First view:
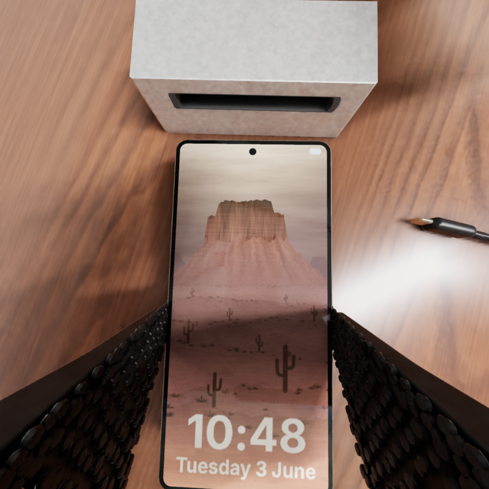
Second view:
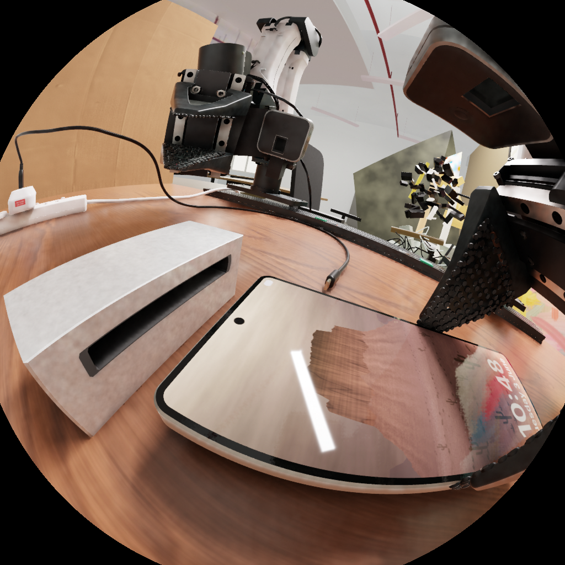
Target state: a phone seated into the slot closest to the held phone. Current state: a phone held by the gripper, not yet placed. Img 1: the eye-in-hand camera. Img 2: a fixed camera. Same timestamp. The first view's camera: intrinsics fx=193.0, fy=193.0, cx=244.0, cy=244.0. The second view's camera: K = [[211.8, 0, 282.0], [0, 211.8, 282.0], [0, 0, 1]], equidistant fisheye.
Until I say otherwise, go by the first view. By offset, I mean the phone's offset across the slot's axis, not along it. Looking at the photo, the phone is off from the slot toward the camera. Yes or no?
No

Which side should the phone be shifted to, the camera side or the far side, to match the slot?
The camera side, 2 mm.
